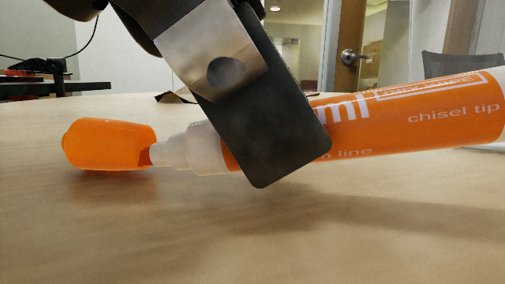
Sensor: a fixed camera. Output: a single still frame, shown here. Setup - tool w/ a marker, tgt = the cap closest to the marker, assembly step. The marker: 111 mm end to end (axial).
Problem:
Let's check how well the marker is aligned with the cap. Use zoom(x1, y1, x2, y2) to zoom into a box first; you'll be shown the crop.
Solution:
zoom(40, 104, 220, 284)
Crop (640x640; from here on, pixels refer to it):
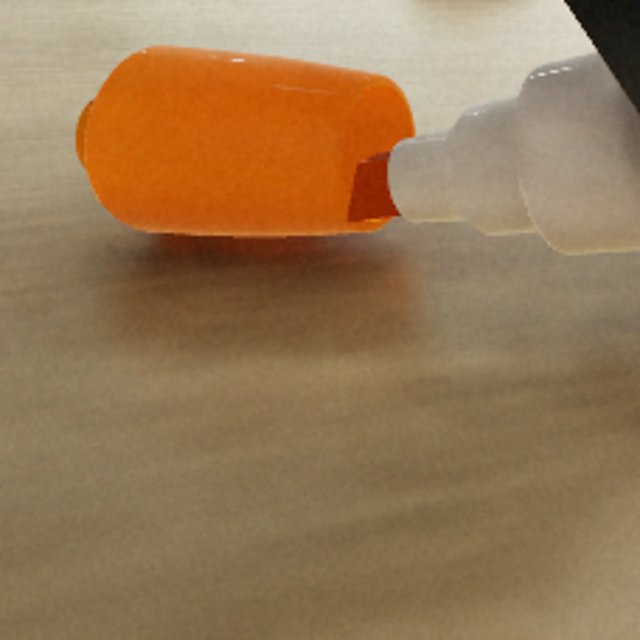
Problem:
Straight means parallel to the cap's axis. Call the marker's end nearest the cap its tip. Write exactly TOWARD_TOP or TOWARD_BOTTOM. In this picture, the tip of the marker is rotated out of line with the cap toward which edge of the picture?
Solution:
TOWARD_BOTTOM
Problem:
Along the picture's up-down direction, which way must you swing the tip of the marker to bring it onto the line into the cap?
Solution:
Upward
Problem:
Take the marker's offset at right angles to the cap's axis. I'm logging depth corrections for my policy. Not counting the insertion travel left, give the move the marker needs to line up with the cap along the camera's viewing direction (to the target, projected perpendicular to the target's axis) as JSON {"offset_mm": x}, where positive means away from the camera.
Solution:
{"offset_mm": 6.9}
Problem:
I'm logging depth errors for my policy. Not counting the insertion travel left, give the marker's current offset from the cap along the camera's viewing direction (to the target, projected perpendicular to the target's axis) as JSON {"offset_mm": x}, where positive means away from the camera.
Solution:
{"offset_mm": -6.9}
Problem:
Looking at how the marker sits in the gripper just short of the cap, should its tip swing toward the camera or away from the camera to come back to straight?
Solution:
Its tip should swing 4° toward the camera.
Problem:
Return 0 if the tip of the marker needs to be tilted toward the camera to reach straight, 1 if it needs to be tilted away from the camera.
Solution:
0
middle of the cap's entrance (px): (379, 153)
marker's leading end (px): (352, 200)
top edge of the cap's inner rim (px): (385, 85)
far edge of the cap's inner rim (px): (412, 156)
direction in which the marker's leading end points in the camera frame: [-0.97, 0.14, 0.19]
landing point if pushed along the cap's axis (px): (334, 199)
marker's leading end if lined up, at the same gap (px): (396, 154)
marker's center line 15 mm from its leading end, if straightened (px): (516, 212)
